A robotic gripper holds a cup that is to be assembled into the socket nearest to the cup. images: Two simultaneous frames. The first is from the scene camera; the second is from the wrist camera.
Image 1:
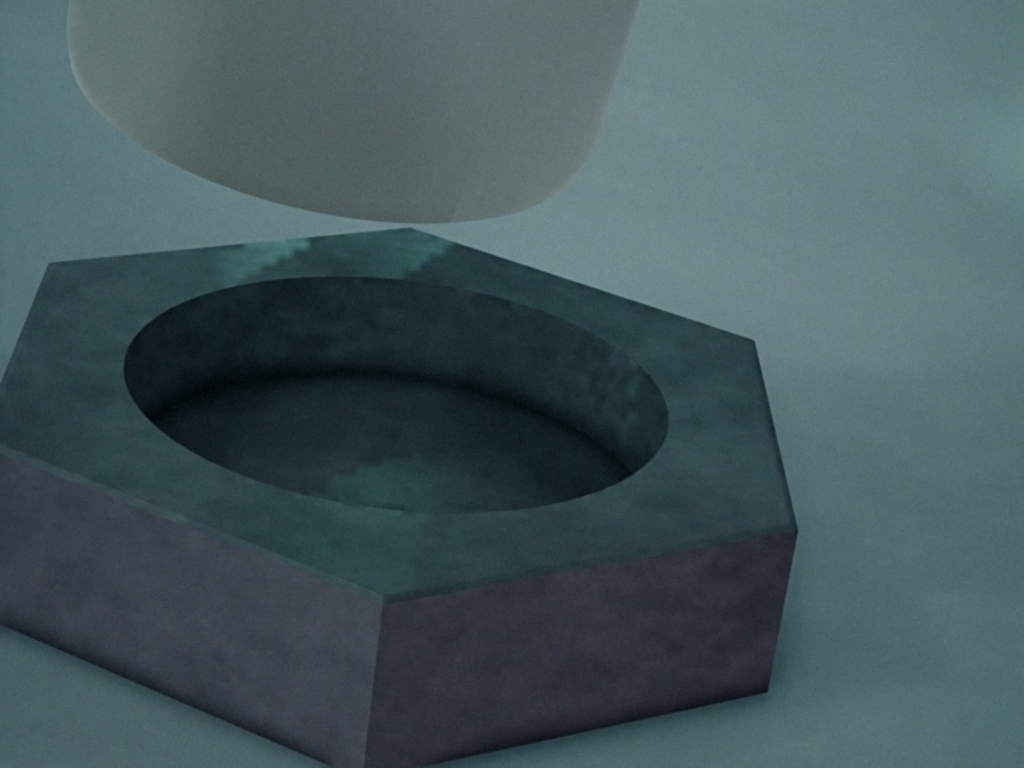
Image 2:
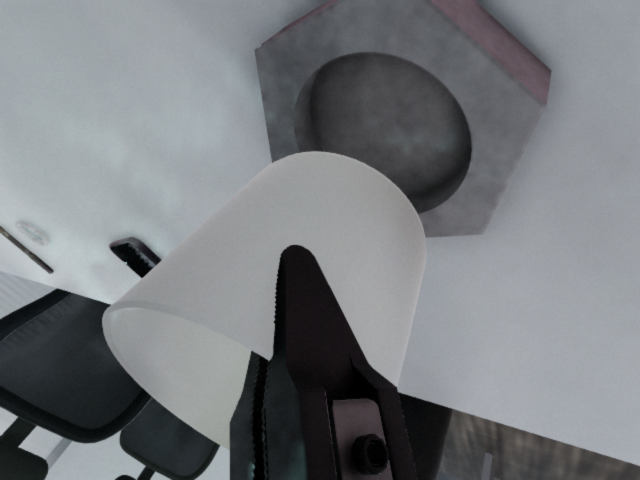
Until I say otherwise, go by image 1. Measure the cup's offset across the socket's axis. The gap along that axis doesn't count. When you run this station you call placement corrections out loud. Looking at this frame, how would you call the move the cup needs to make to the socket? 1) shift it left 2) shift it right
2
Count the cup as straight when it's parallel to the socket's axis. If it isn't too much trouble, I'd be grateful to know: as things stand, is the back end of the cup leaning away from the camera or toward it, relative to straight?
Toward
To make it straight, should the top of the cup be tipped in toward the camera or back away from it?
It should be tipped 6 degrees back away from the camera.
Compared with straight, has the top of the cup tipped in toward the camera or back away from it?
It has tipped 6 degrees in toward the camera.
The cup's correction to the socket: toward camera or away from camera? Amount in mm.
Toward camera, 11 mm.
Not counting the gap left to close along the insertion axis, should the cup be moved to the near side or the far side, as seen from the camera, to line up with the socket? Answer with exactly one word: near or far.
near
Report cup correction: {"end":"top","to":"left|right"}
{"end":"top","to":"left"}
